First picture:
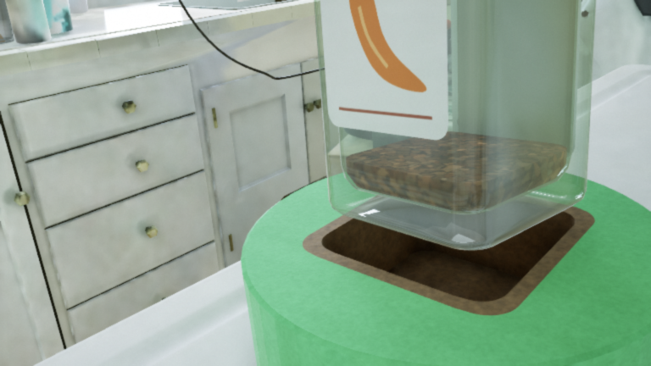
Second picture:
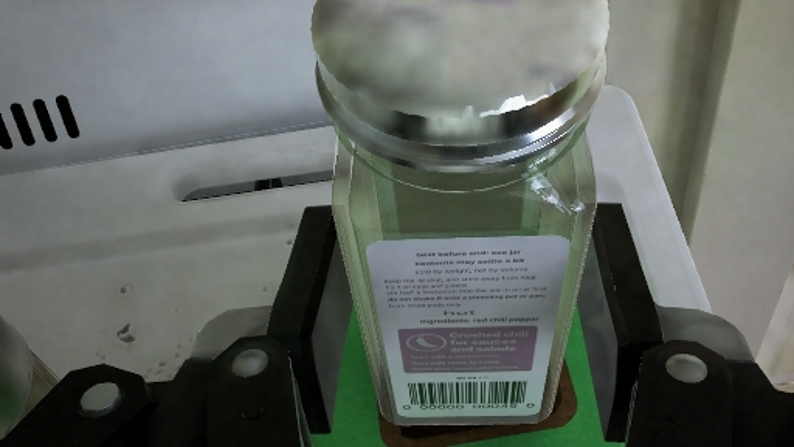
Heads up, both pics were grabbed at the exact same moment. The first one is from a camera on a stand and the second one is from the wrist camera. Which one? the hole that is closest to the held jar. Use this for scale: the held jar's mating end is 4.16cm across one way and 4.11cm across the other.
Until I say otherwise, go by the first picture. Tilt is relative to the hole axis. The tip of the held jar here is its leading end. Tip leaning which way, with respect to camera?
Toward the camera.
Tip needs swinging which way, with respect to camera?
Away from the camera.
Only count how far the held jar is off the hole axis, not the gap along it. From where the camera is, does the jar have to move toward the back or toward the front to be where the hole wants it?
front
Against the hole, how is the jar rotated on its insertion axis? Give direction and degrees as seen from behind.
Clockwise 8°
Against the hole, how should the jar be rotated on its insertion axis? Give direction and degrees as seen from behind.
Anticlockwise 8°
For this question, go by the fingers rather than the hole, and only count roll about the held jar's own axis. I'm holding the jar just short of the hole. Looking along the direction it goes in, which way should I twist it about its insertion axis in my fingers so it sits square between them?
Clockwise
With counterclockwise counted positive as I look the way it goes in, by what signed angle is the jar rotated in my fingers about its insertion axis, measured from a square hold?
2°
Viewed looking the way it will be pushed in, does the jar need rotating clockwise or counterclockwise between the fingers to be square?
clockwise
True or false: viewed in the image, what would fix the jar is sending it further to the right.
False
